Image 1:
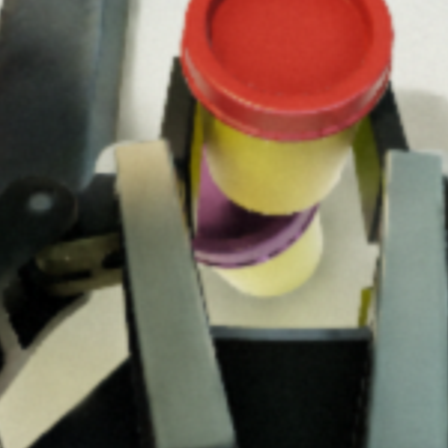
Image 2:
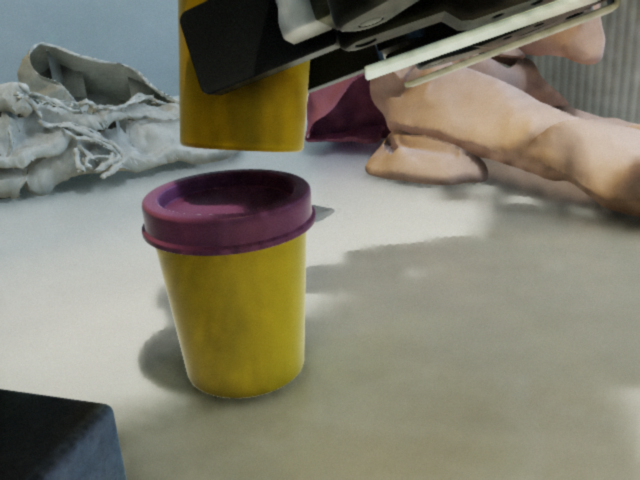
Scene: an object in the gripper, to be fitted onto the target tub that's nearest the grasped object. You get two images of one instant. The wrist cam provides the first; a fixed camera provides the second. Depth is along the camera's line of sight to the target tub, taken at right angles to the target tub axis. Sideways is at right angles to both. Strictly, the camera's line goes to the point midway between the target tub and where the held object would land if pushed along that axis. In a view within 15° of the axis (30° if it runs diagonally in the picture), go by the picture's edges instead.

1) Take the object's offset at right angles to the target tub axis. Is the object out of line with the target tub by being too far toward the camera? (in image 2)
No

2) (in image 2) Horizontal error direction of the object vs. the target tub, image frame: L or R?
R

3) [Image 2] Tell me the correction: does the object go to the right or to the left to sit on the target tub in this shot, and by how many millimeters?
To the left, 6 millimeters

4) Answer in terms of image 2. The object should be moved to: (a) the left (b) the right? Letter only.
a

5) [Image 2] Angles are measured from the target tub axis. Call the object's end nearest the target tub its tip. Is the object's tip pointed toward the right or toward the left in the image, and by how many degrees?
Toward the left, 8°

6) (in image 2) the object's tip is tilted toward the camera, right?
yes
